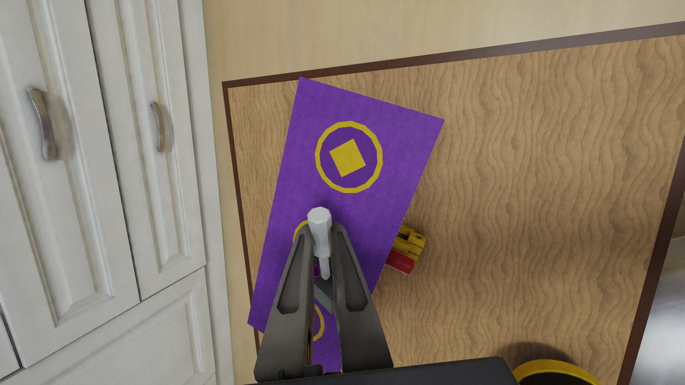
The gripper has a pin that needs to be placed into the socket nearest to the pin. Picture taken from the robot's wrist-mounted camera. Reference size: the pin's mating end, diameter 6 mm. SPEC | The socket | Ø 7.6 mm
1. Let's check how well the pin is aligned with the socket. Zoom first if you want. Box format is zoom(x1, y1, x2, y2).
zoom(270, 220, 370, 320)
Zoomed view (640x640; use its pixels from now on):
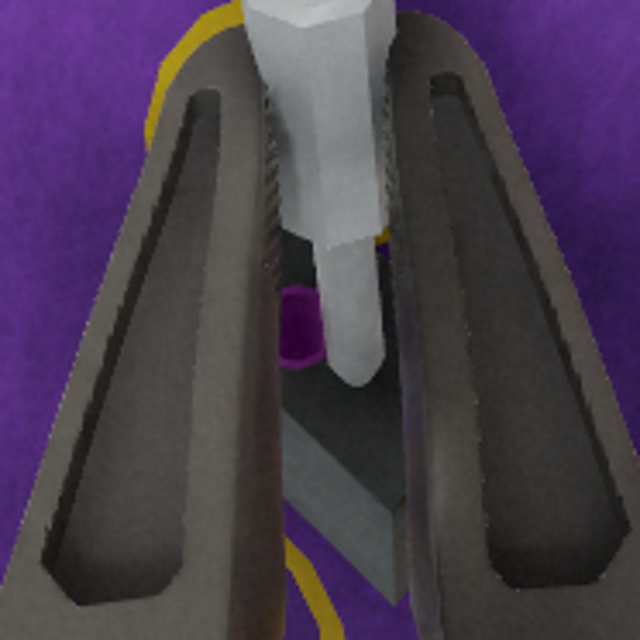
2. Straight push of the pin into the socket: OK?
No. Swing the pin's tail end 12° toward the camera, pivoting on its leading end. Move the pin 6.0 mm left and 6.4 mm away from the camera. Then push it straight in.
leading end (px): (358, 374)
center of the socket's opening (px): (296, 326)
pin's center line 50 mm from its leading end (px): (324, 65)
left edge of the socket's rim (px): (261, 331)
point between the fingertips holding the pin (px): (329, 69)
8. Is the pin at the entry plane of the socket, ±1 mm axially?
yes
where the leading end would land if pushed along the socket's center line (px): (358, 376)
